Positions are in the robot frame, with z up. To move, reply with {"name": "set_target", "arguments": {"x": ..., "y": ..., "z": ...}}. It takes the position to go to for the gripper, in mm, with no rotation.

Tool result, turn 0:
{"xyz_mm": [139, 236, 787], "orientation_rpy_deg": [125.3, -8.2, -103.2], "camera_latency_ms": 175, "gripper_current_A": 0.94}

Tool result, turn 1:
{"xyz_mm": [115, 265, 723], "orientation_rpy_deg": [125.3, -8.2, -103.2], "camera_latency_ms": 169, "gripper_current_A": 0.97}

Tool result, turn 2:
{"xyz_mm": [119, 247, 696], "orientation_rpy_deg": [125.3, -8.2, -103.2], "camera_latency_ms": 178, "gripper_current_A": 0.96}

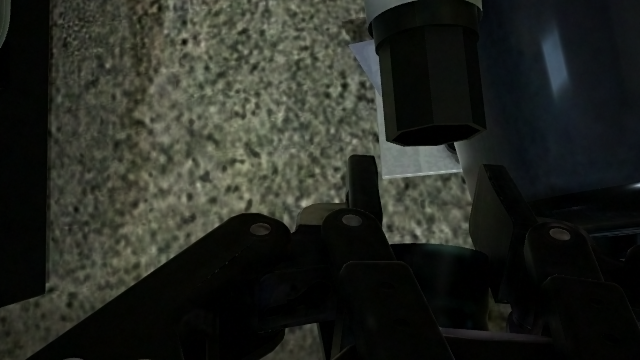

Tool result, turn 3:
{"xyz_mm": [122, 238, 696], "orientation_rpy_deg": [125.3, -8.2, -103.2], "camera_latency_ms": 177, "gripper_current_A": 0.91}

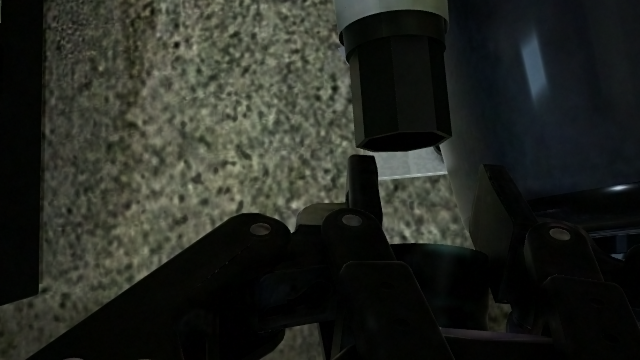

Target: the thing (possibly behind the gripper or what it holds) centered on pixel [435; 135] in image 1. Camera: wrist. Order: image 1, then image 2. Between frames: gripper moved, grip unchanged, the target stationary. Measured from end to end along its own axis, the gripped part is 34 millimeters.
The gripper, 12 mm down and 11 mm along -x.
{"name": "set_target", "arguments": {"x": 111, "y": 238, "z": 684}}
